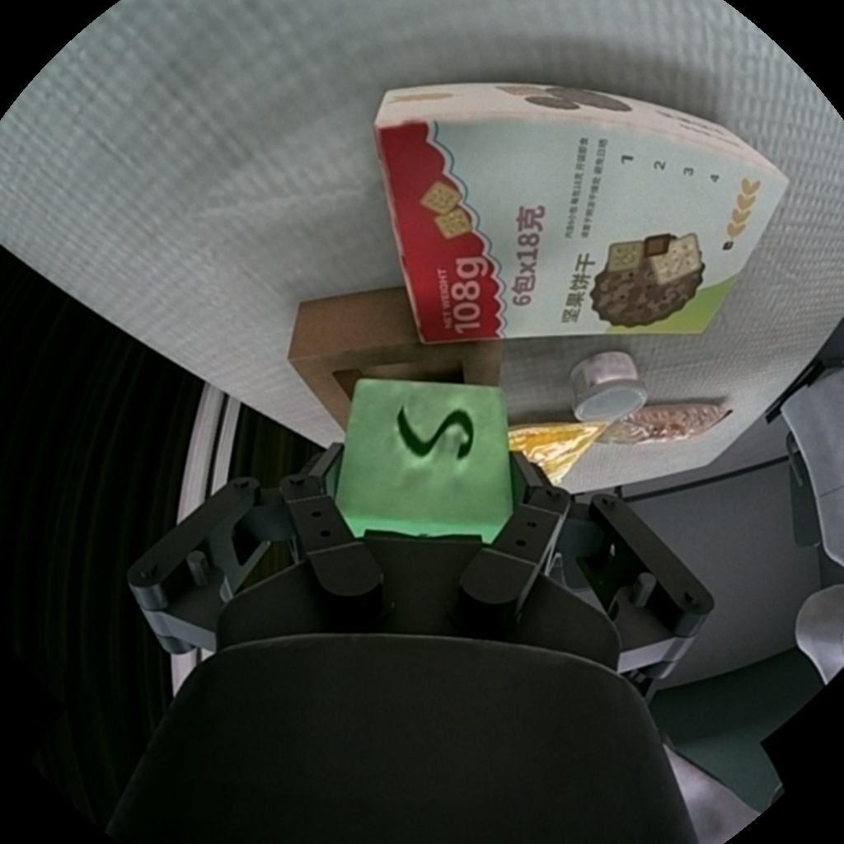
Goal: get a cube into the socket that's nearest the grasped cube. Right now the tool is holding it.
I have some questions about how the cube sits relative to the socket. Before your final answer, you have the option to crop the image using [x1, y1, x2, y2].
[280, 290, 640, 650]
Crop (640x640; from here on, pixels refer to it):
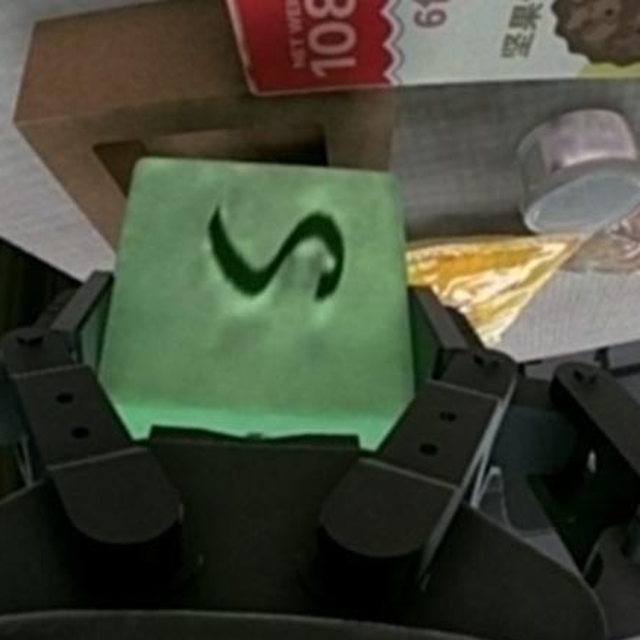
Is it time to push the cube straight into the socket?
No. Swing the cube's tail end 4° to the right and 10° further from the camera, pivoting on its leading end. Twist it 9° anticlockwise, as seen from its tail end. Move the cube 13 mm to the left and 14 mm further from the camera. Then guide it straight in.
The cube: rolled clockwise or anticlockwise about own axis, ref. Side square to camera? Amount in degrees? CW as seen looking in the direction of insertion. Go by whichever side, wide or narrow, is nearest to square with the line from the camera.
clockwise, 1°
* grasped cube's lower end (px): (264, 234)
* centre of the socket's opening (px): (225, 187)
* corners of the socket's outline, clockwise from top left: (89, 144), (328, 120), (333, 223), (150, 237)
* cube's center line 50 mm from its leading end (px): (257, 387)
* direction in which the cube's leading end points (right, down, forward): [0.05, -0.82, 0.57]
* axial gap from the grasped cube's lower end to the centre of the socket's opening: 25 mm
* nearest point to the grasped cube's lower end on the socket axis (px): (225, 253)
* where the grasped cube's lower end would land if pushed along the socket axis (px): (262, 165)
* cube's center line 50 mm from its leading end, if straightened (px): (270, 395)
